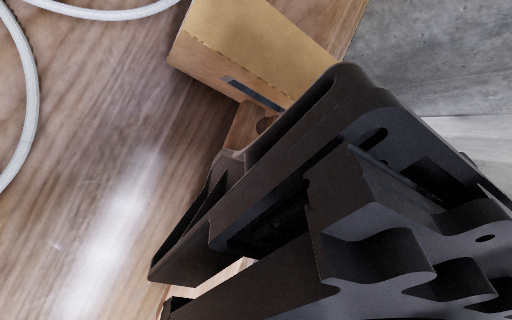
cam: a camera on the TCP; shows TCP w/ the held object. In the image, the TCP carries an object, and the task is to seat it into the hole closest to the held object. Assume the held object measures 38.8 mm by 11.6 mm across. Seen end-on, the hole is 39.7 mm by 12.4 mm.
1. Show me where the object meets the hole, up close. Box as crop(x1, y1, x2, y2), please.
crop(180, 40, 330, 190)
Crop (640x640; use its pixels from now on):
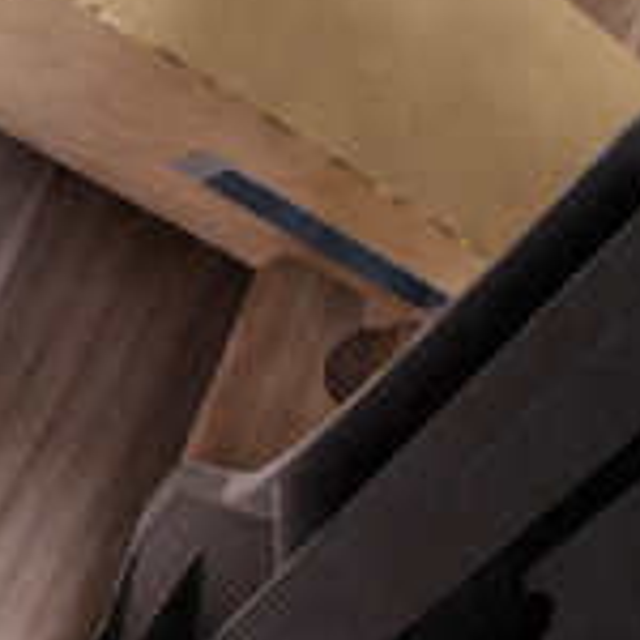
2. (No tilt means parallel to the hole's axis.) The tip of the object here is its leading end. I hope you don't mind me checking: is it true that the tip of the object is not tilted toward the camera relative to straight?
Yes
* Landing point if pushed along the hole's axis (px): (380, 298)
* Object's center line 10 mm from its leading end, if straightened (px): (352, 367)
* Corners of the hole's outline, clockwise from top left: (198, 181), (230, 168), (461, 304), (416, 307)
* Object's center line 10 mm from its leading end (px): (352, 367)
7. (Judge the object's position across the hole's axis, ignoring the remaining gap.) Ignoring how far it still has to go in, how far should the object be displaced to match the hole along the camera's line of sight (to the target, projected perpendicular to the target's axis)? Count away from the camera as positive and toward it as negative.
-18.0 mm
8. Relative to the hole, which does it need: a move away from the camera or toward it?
toward
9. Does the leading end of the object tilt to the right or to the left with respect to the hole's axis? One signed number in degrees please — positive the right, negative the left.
-1
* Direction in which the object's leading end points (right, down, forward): [0.36, -0.93, 0.07]
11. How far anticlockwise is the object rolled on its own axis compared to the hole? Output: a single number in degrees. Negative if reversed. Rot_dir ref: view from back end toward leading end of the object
8
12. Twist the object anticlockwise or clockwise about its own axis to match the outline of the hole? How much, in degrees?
8° clockwise
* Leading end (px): (375, 310)
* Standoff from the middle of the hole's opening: 2.1 mm
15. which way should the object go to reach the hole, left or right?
left
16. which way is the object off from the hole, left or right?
right
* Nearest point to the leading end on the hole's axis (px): (327, 258)
